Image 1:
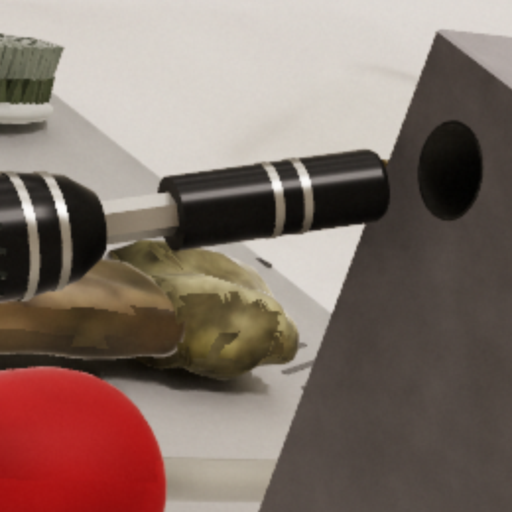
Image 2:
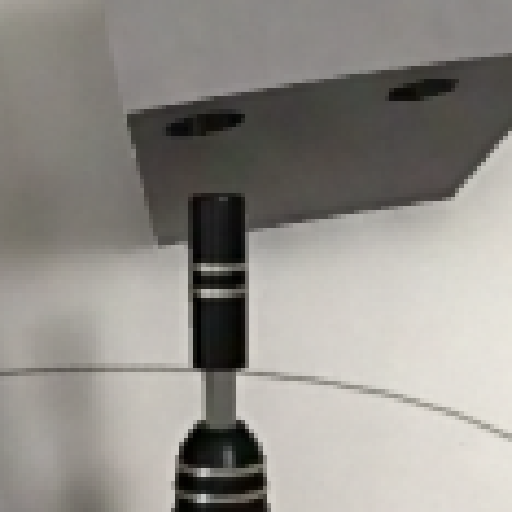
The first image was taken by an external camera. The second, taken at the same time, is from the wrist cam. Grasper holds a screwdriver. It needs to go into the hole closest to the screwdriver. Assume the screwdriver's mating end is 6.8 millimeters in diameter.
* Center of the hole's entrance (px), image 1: [450, 170]
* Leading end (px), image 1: [375, 184]
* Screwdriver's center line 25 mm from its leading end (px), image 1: [111, 222]
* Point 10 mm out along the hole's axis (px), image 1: [364, 163]
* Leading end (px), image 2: [217, 194]
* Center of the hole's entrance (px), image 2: [204, 124]
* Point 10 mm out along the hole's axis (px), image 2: [222, 210]
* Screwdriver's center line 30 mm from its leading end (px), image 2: [220, 453]
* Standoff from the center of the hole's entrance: 7.7 mm
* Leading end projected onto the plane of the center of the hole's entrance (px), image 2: [204, 129]
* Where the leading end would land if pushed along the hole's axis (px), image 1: [442, 189]

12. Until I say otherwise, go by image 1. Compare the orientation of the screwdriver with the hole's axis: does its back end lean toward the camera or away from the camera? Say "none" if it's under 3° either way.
Away

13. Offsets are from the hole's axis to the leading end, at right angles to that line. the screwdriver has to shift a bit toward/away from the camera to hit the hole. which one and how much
toward, 0.9 mm

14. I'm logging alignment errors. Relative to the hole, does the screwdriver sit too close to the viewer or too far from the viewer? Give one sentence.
It sits too far from the viewer.

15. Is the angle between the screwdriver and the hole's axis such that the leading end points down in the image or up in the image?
Up

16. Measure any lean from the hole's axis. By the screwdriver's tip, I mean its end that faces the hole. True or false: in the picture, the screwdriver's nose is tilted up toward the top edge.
True

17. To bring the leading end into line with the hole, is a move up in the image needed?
Yes

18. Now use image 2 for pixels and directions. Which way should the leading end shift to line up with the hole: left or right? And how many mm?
Right, 0.2 mm
